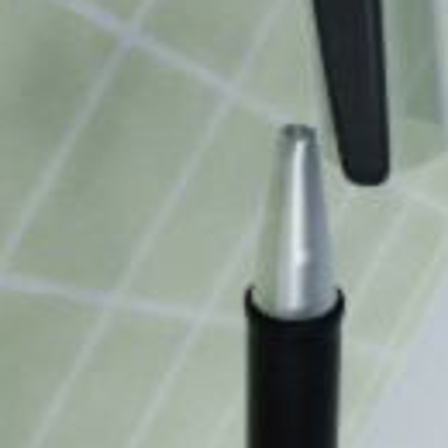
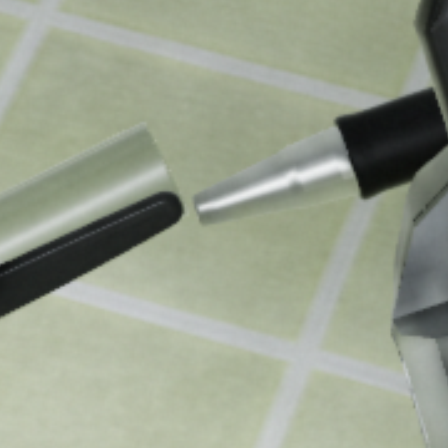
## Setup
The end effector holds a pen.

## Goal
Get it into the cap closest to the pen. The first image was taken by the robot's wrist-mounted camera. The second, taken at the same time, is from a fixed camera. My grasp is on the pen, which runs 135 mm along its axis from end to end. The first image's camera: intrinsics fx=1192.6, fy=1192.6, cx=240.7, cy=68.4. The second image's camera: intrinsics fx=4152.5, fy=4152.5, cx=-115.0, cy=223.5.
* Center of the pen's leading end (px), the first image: (297,130)
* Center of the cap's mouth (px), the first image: (386,143)
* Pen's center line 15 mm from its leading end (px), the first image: (294,293)
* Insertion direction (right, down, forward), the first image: [-0.13, -0.92, -0.36]
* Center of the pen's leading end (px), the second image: (196,211)
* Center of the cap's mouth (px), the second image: (166,167)
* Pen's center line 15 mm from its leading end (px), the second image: (344,161)
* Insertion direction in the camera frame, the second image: [-0.89, 0.44, 0.09]
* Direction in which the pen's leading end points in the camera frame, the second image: [-0.95, 0.32, 0.05]
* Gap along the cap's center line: 1 mm
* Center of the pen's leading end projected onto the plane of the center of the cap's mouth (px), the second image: (191,213)
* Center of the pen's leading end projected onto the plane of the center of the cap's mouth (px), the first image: (296,124)
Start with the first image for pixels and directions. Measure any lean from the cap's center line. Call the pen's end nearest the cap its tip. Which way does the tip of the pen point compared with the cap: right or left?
Right
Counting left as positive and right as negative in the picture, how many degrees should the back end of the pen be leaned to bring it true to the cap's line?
-8°
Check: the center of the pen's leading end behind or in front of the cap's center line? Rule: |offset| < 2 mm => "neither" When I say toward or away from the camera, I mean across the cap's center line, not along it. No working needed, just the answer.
Behind
